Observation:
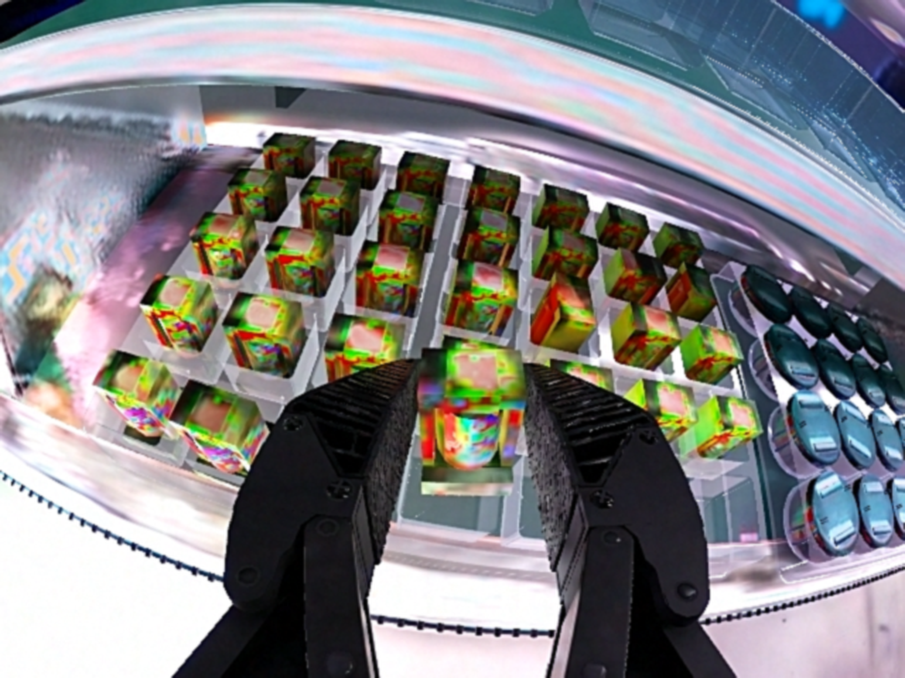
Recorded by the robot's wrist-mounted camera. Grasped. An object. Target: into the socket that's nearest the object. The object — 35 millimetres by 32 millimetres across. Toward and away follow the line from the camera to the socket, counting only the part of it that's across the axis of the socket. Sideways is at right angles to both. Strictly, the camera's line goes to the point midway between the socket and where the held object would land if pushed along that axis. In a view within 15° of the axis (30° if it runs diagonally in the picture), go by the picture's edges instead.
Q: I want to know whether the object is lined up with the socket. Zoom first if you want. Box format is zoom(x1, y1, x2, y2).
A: zoom(330, 310, 590, 570)
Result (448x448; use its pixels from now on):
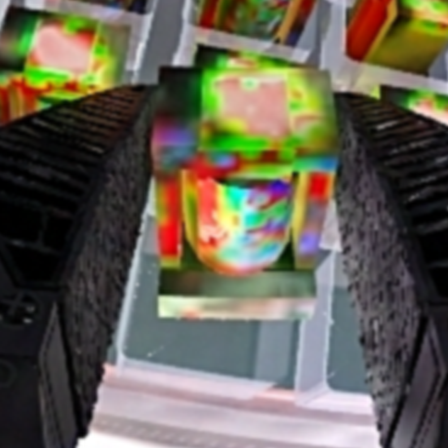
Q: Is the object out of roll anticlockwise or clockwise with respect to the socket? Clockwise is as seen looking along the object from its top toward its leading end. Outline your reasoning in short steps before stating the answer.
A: Across its leading end, its midline runs from (178, 260) to (291, 262)
Matched to the socket, that would run from (178, 256) to (291, 267)
So it's rolled about 6° anticlockwise
Answer: Anticlockwise
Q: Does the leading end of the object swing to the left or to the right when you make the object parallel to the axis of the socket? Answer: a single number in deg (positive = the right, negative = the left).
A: -14
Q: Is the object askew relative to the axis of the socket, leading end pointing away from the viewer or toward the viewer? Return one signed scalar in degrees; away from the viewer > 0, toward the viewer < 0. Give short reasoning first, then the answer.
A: Leading end at (234, 261)
50 mm back along its center line: (244, 113)
If it were straight, that would be at (293, 165)
The difference has a component of 25.7 px away from the viewer
At about 4.82 px/mm, that's 25.7 / 4.82 = 5.3 mm
Its top leans asin(5.3 / 50) = 6° that way, so its leading end points toward the viewer
Answer: -6
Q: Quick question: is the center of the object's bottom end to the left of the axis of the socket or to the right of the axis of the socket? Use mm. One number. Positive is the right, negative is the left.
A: 0.4
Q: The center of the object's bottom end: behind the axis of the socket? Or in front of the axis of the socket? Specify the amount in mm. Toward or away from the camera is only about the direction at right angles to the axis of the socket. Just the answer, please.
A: Behind, 6.0 mm
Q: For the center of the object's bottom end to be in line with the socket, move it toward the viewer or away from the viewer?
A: Toward
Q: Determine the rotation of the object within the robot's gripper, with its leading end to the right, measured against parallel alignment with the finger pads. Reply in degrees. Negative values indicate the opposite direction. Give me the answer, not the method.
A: 0
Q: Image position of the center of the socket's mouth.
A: (214, 291)
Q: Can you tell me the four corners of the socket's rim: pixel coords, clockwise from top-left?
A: (144, 199), (303, 230), (289, 386), (113, 356)
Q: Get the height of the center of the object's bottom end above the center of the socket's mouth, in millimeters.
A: 7.7 mm
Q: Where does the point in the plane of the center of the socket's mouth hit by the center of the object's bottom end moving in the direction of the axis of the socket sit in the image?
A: (228, 272)
